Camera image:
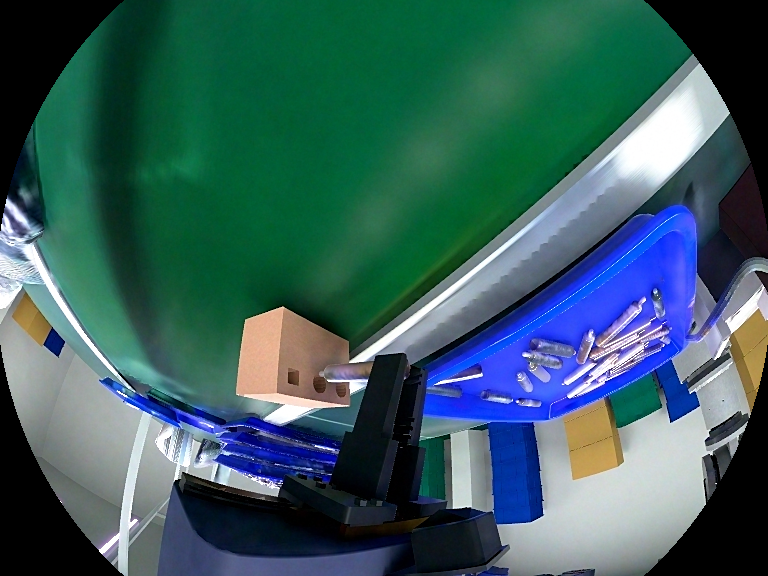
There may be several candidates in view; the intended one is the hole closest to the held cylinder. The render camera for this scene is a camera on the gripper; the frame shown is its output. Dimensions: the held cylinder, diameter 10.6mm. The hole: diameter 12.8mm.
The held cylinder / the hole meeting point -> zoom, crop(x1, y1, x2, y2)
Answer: crop(280, 320, 380, 420)
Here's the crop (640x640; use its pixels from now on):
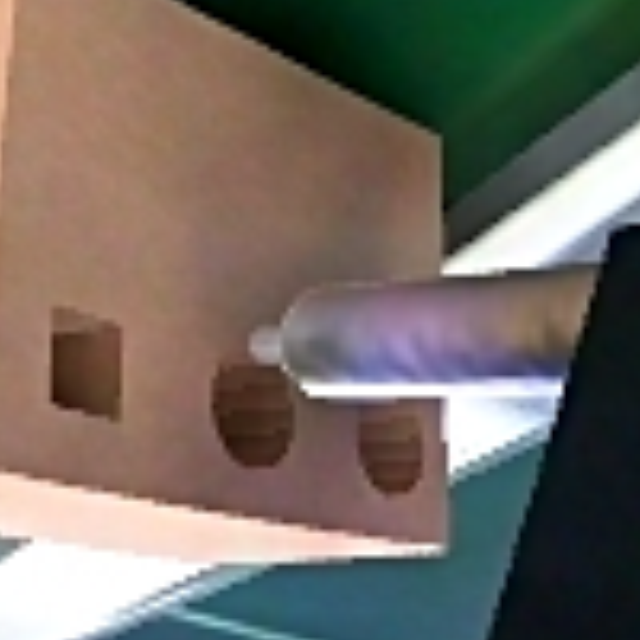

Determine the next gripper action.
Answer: Tilt the held cylinder's tail end 4° toward the top of the picture and 15° to the far side, pivoting on its leading end. Shift the held cylinder 6 mm toward the bottom of the picture and 2 mm to the near side. Then push it straight in.
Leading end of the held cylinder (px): (260, 344)
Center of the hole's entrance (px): (254, 408)
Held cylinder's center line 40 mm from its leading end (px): (551, 329)
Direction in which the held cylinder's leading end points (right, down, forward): [-0.77, 0.25, 0.59]
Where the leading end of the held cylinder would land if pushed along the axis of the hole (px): (256, 345)
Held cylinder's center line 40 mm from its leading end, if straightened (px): (615, 290)
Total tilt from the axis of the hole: 15°
